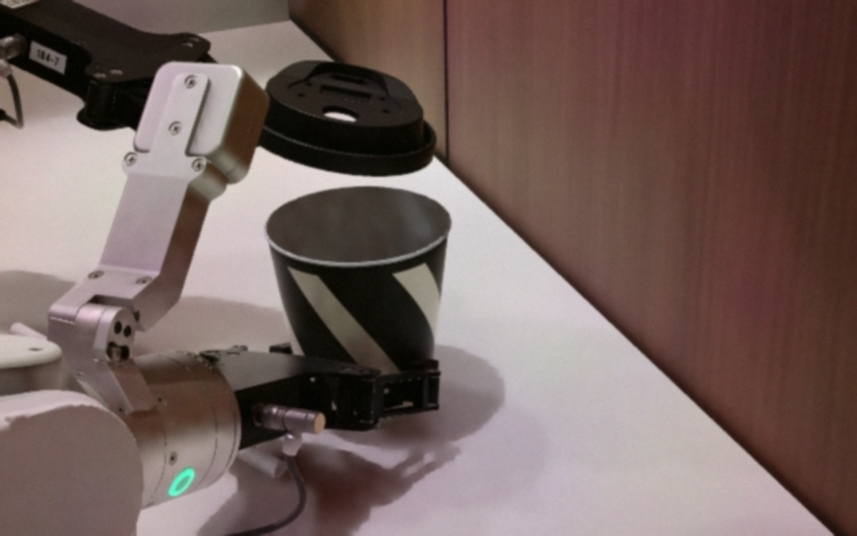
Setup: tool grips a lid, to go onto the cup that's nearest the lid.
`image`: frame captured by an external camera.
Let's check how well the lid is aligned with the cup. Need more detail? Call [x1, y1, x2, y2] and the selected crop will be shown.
[160, 0, 500, 340]
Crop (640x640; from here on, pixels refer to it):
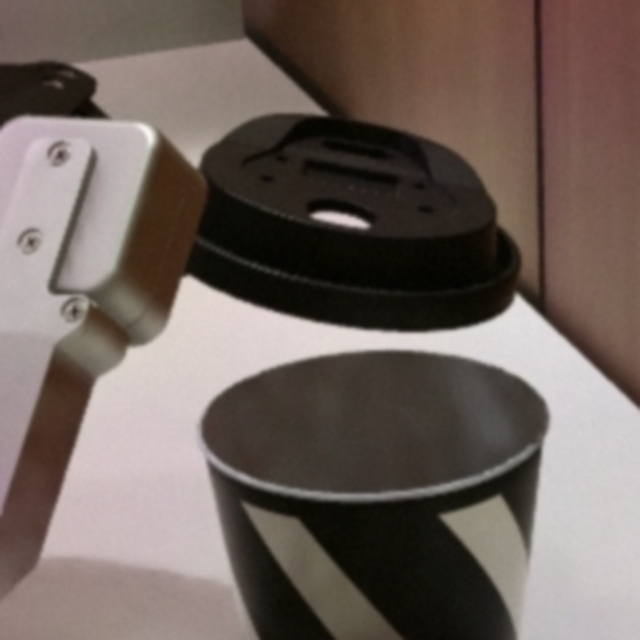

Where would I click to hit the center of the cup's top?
[373, 418]

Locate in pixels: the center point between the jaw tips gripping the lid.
[195, 249]

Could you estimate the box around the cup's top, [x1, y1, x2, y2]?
[196, 348, 550, 496]

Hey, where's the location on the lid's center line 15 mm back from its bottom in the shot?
[347, 201]

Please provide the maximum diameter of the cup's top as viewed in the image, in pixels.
355

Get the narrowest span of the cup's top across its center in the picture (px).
147

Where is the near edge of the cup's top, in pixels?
[378, 496]

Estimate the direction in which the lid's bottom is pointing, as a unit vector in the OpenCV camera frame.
[-0.19, 0.89, 0.41]

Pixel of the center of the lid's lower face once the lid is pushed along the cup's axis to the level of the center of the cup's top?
[344, 405]

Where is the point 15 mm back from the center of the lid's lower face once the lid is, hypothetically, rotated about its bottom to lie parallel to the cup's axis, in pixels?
[333, 201]

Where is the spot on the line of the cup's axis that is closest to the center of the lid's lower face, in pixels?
[366, 270]

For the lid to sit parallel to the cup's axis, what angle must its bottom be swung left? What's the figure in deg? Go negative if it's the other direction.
-12.6

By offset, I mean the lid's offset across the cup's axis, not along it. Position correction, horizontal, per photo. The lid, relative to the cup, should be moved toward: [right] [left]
Right

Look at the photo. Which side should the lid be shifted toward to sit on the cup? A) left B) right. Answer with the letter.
B

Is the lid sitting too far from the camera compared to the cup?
Yes
